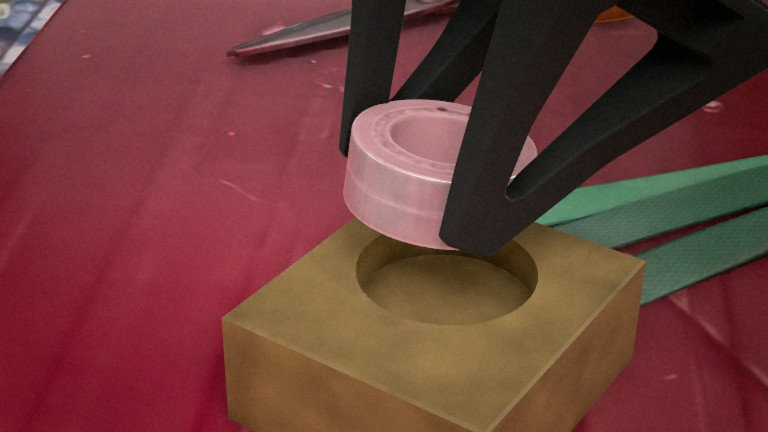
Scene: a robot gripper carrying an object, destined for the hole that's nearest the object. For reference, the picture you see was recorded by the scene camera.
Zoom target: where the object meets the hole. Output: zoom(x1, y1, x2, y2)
zoom(280, 50, 620, 390)
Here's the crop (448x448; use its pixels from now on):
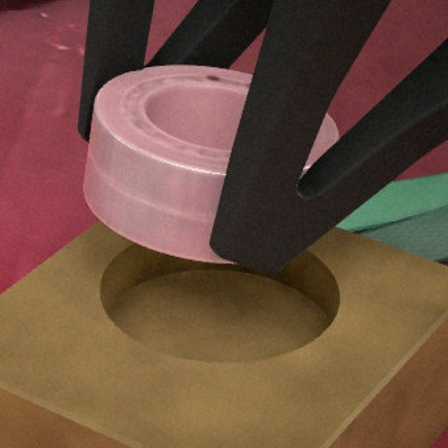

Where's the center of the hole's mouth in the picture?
[219, 290]

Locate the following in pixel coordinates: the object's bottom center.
[202, 202]

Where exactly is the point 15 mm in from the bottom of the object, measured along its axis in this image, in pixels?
[216, 124]

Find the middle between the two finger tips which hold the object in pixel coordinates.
[170, 202]

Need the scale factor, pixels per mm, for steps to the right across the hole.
5.7

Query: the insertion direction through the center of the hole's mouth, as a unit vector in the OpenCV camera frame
[-0.01, 0.85, 0.53]

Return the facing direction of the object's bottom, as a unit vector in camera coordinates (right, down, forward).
[-0.13, 0.87, 0.48]

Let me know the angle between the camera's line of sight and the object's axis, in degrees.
62°

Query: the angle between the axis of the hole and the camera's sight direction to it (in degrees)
55°

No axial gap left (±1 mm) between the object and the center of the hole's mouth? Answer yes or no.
no

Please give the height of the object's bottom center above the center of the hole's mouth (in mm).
17 mm

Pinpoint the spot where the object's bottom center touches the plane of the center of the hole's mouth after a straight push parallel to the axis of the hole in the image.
[199, 285]

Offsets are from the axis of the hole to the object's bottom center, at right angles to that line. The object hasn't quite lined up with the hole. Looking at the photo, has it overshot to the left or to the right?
It has overshot to the left.

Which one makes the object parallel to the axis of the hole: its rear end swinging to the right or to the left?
left

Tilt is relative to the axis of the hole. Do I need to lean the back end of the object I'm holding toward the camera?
Yes.

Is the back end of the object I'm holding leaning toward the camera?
No.

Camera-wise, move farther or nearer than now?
Nearer

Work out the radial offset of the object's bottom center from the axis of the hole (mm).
4 mm
